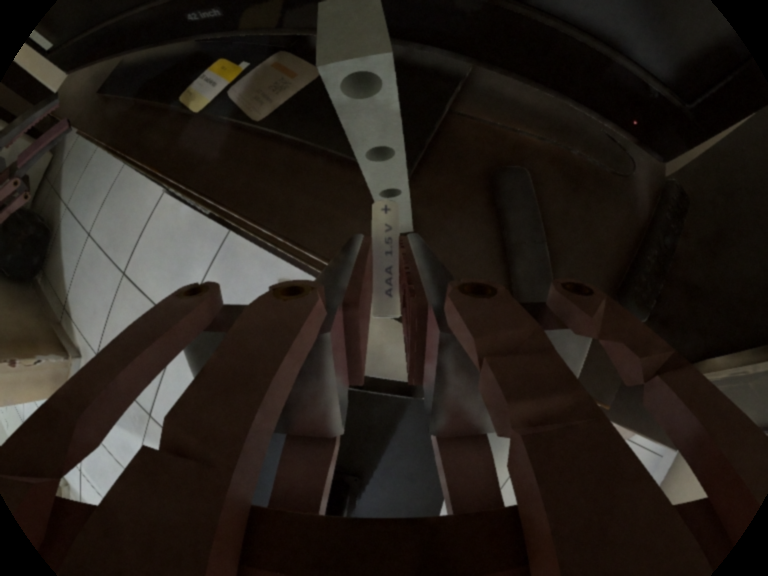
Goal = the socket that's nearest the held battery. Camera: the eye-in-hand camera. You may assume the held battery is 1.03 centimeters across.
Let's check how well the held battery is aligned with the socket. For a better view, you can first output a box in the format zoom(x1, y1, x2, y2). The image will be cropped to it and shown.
zoom(260, 120, 490, 350)
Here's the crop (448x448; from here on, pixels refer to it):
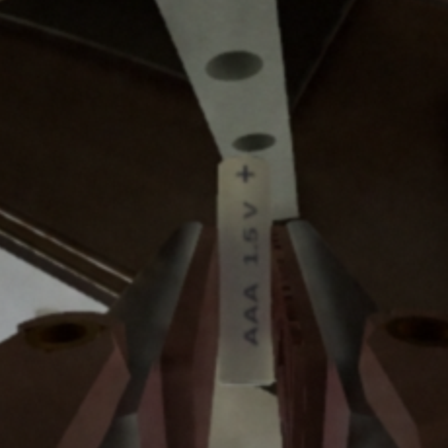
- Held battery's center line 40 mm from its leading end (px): (245, 362)
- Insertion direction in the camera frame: [-0.11, -0.99, 0.11]
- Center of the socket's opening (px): (234, 66)

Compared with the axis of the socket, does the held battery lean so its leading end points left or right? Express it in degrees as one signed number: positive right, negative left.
6

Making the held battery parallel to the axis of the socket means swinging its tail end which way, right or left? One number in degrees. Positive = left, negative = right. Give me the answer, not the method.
-6
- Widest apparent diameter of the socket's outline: 59 px
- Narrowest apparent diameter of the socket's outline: 30 px
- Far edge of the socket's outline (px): (236, 80)
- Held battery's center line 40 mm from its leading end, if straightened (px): (267, 361)
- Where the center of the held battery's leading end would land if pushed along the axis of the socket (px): (233, 72)
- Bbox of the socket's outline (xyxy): [205, 50, 263, 81]
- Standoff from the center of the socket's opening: 20.5 mm

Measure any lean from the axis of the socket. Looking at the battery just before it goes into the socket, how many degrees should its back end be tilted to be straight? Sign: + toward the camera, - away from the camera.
-2°

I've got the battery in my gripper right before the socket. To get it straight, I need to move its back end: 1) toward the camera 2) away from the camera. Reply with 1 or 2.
2
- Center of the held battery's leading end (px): (244, 159)
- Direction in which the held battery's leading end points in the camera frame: [0.00, -0.99, 0.13]

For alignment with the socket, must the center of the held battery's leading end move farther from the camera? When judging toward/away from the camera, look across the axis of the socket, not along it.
No

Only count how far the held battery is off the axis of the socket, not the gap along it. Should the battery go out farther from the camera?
No
